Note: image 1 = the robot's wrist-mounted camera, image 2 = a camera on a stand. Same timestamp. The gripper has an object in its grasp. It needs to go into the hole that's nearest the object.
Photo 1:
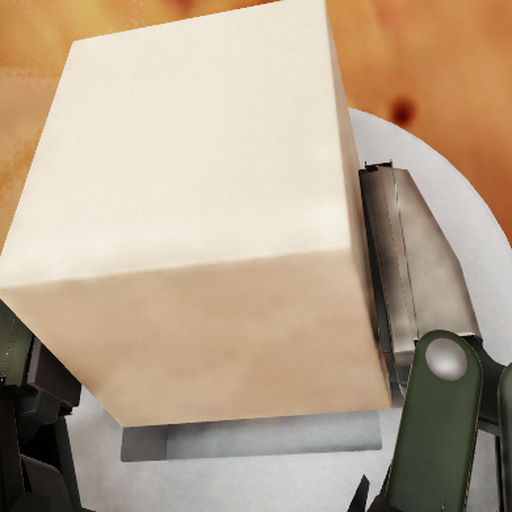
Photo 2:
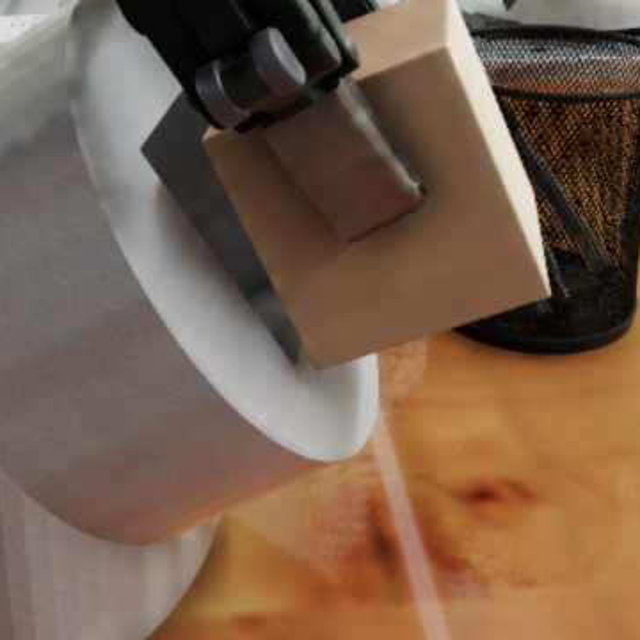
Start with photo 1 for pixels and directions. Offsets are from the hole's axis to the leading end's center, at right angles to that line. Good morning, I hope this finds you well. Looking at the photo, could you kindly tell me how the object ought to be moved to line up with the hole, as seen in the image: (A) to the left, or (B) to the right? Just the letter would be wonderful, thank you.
A
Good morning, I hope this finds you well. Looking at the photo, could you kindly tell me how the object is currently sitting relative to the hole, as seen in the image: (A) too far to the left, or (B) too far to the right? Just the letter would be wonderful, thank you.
B
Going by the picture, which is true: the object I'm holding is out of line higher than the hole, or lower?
higher
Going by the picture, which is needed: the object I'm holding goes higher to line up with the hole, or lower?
lower
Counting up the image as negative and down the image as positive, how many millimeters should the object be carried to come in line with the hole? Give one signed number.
+2.9 mm
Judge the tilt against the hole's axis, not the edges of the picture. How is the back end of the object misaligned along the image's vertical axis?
Tilted up
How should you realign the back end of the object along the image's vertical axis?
Tilt it down
